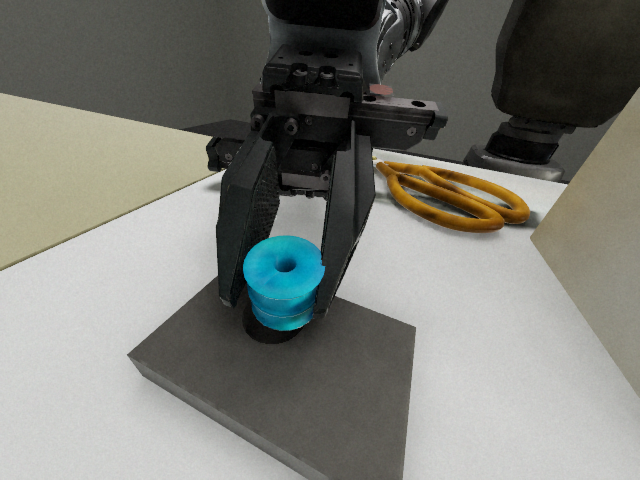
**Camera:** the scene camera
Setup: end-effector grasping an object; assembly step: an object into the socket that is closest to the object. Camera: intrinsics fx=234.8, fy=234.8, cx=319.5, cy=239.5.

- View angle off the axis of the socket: 36°
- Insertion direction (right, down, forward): [-0.09, 0.81, 0.59]
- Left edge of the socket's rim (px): (242,316)

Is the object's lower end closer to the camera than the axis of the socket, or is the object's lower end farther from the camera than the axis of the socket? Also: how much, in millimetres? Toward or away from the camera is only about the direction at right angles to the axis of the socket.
2.4 mm closer

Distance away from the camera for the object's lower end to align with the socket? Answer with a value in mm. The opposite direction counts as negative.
+2.4
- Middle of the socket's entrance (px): (275,314)
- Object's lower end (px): (286,297)
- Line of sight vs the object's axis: 32°
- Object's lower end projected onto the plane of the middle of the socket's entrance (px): (285,319)
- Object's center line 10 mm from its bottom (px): (285,277)
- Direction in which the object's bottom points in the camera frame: [-0.08, 0.71, 0.70]

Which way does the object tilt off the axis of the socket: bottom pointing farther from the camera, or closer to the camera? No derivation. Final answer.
Farther
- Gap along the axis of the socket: 10.9 mm
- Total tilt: 8°
